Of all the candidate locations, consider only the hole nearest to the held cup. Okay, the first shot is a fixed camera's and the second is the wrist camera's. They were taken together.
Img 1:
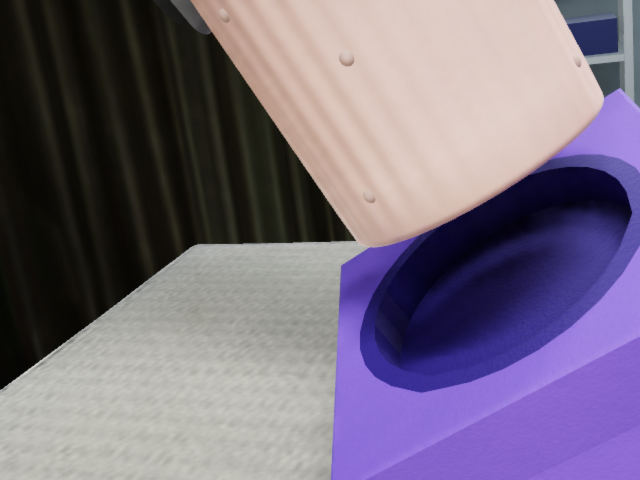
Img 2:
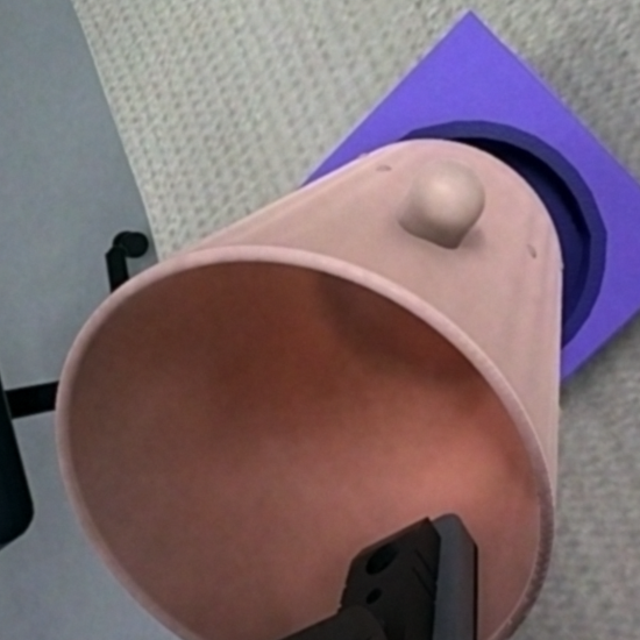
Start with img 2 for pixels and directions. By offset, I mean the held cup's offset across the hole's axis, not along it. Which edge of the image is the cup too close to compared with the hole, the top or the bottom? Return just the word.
top
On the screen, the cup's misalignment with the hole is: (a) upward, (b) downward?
(a) upward
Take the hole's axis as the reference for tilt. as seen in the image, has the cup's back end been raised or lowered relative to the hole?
it's been lowered.
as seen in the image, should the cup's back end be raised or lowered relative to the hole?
it should be raised.
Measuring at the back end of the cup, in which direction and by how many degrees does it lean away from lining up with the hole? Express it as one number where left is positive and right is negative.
+11°
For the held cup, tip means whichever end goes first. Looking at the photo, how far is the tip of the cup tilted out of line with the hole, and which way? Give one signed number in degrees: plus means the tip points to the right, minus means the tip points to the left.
11°
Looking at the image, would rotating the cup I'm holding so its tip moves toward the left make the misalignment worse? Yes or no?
No
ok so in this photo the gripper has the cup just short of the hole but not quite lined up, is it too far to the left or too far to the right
too far to the left
